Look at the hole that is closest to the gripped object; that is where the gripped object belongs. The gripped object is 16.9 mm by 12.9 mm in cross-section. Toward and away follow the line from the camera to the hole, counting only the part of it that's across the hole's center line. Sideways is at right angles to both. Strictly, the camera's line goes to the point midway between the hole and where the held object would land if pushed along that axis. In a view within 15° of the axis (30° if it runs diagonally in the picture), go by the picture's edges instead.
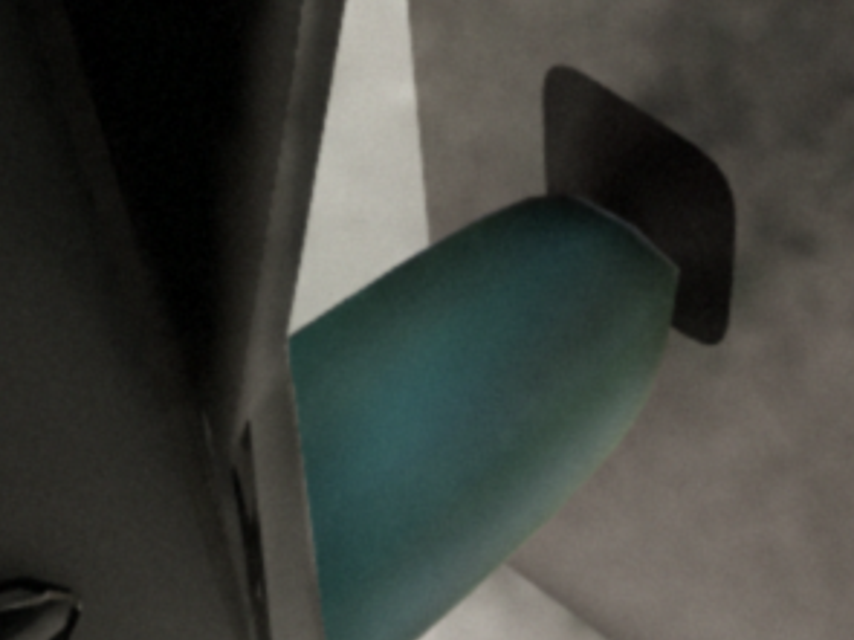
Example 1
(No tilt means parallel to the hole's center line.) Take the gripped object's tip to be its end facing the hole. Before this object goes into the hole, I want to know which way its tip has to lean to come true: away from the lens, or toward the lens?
Toward the lens

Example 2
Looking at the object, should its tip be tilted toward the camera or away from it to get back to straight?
toward

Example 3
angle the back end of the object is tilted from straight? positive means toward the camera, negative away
+9°

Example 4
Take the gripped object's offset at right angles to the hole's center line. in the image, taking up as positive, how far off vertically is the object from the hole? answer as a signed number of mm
-2.4 mm

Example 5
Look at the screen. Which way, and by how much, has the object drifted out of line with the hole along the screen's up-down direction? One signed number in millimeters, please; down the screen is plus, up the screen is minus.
+2.4 mm

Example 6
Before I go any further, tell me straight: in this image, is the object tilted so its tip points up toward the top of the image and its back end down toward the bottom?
No

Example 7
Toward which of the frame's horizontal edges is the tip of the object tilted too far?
Toward the bottom edge

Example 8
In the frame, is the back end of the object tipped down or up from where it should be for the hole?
up

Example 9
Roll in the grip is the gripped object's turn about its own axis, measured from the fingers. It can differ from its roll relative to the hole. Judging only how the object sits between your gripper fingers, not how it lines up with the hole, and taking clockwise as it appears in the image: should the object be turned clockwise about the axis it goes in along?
No

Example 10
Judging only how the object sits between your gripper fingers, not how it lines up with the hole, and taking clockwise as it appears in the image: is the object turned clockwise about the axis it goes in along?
Yes

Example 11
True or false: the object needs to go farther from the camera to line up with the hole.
False

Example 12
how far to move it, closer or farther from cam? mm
closer, 5.4 mm

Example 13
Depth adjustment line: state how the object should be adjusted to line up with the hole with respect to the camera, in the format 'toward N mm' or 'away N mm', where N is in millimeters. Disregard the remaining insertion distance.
toward 5.4 mm

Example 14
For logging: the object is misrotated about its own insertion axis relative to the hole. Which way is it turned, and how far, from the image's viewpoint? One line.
clockwise 4 degrees
